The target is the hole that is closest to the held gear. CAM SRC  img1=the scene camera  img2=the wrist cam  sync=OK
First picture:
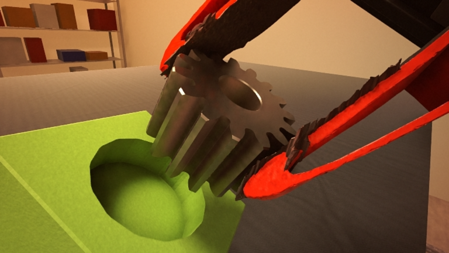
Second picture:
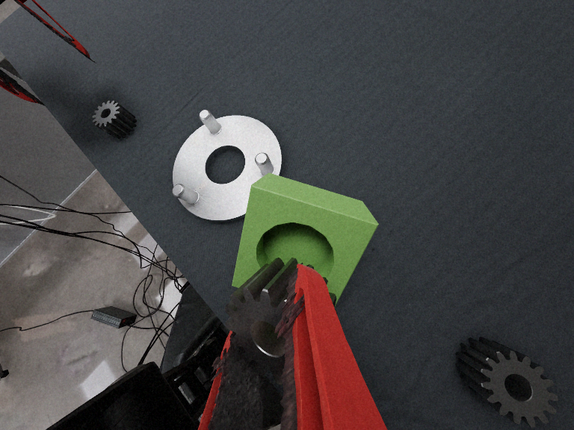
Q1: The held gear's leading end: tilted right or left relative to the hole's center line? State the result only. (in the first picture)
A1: Right
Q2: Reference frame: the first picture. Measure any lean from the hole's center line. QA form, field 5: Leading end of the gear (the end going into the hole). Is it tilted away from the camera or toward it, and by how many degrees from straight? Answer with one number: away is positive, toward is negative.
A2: 17°
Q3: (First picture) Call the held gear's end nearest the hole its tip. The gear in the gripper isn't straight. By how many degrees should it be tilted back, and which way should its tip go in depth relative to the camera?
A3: 17°, tip toward the camera
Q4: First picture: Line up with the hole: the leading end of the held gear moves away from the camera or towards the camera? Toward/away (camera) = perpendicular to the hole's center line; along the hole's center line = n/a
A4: Towards
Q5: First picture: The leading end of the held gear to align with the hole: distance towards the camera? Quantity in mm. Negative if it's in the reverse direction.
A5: 3.6
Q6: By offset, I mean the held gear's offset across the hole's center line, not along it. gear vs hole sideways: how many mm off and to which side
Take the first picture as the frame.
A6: 5.0 mm, right
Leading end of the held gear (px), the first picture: (204, 143)
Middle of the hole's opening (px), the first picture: (155, 181)
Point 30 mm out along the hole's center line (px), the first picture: (200, 125)
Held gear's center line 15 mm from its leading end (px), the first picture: (224, 115)
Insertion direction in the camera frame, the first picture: [-0.62, 0.72, 0.32]
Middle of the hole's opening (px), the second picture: (293, 258)
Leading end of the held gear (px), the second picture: (294, 296)
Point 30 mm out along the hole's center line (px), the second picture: (286, 297)
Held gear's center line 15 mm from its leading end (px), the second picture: (280, 318)
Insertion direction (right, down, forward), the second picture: [0.15, -0.37, 0.92]
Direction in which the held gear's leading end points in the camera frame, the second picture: [0.43, -0.24, 0.87]
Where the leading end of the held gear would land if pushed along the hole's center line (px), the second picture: (298, 266)
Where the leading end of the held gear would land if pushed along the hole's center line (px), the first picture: (169, 184)
